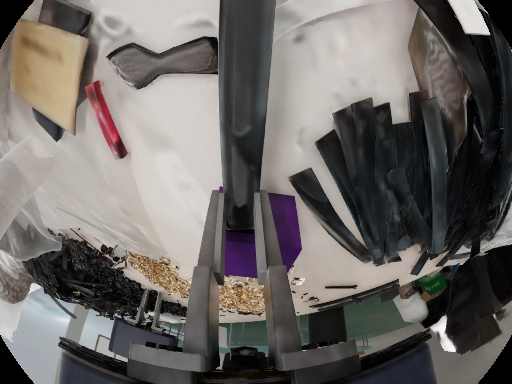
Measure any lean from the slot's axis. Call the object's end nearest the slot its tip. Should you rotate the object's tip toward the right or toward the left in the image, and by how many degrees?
Toward the left, 5°

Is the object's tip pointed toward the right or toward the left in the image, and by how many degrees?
Toward the right, 5°

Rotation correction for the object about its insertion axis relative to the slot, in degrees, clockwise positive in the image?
+7

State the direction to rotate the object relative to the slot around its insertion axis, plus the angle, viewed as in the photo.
clockwise, 7°

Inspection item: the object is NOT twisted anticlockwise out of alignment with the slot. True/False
False
